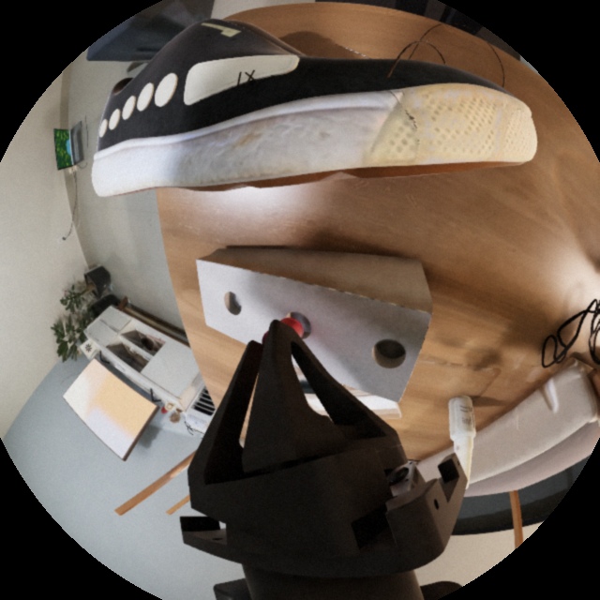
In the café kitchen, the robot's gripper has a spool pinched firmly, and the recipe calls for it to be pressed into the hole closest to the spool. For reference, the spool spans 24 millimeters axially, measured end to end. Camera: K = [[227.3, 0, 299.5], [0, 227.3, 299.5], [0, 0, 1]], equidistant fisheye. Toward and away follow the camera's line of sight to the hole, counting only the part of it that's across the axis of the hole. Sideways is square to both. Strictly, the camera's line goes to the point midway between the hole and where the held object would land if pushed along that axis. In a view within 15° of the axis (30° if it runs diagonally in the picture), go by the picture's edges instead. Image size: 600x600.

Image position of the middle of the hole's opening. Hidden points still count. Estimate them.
[297, 325]
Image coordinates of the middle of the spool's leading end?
[290, 330]
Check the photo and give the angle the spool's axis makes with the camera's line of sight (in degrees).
26.7
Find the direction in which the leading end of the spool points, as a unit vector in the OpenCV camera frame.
[0.27, -0.20, 0.94]
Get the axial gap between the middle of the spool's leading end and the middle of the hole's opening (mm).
5.1
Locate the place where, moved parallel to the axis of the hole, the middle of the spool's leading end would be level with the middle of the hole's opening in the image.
[294, 327]
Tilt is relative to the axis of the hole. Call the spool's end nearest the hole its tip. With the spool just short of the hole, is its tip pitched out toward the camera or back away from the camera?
Back away from the camera
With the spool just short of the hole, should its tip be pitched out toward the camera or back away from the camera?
Out toward the camera
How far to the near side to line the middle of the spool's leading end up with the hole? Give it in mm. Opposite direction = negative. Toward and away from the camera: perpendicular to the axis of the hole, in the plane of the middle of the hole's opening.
2.9
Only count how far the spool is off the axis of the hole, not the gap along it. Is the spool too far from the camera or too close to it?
Too far from the camera, by 2.9 mm.
